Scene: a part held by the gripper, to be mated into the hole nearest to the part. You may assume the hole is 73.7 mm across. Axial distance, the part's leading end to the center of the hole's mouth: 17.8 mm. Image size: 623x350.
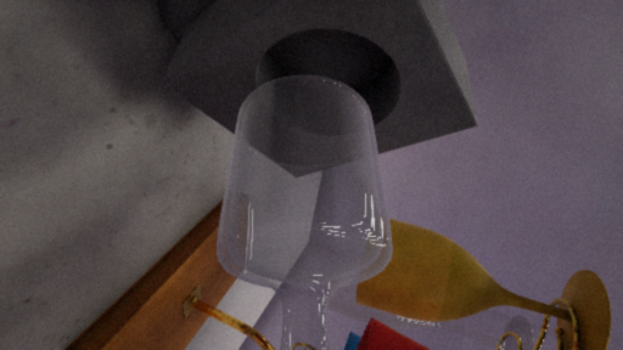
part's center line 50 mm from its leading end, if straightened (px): (291, 219)
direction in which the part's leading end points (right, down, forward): [-0.01, -0.82, 0.57]
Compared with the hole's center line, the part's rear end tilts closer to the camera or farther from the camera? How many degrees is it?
closer, 6.1 deg
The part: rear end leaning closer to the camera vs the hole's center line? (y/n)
yes
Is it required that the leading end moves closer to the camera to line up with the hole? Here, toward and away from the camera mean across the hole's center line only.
yes
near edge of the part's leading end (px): (309, 73)
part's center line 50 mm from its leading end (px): (305, 215)
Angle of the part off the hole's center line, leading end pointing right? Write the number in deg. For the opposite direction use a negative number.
-6.2
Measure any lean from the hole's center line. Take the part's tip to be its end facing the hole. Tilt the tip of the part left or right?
Right
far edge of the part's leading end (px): (301, 168)
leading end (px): (305, 129)
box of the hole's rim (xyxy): [255, 28, 400, 135]
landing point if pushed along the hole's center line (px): (309, 102)
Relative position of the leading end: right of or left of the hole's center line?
left
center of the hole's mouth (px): (326, 92)
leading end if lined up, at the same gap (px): (323, 119)
